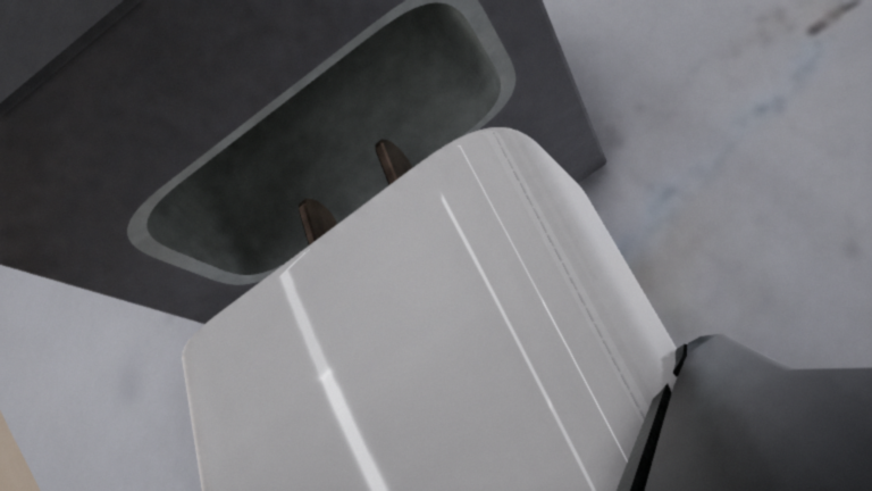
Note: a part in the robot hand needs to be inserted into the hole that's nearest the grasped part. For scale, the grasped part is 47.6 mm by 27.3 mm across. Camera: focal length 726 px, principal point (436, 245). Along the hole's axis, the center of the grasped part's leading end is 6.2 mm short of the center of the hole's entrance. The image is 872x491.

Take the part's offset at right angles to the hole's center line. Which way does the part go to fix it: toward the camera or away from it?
Away from the camera, 3.9 mm.

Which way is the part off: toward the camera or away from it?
Toward the camera, 3.9 mm.

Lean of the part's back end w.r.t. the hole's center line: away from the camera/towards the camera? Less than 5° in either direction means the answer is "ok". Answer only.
Towards

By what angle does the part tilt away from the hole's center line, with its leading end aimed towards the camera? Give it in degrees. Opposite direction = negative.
-7

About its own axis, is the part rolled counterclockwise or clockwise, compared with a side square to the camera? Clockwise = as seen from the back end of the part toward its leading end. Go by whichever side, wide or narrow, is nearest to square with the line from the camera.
Counterclockwise

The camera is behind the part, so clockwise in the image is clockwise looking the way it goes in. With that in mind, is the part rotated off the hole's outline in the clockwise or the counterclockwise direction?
It's rotated off in the counterclockwise direction.

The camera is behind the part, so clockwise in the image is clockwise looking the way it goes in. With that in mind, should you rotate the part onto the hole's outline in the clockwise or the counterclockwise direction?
Rotate it in the clockwise direction.

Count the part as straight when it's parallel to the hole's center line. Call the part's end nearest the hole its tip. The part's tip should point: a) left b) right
a

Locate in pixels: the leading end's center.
(350, 174)

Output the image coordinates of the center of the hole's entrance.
(335, 157)

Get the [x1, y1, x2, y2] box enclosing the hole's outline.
[147, 5, 499, 275]

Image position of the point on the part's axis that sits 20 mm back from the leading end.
(395, 301)

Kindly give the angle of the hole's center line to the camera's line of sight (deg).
54

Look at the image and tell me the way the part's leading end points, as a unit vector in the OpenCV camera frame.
[-0.32, -0.78, 0.54]

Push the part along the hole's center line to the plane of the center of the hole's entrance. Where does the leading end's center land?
(330, 140)

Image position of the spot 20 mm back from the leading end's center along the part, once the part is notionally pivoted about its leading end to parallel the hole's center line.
(420, 299)

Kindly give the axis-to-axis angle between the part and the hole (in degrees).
10
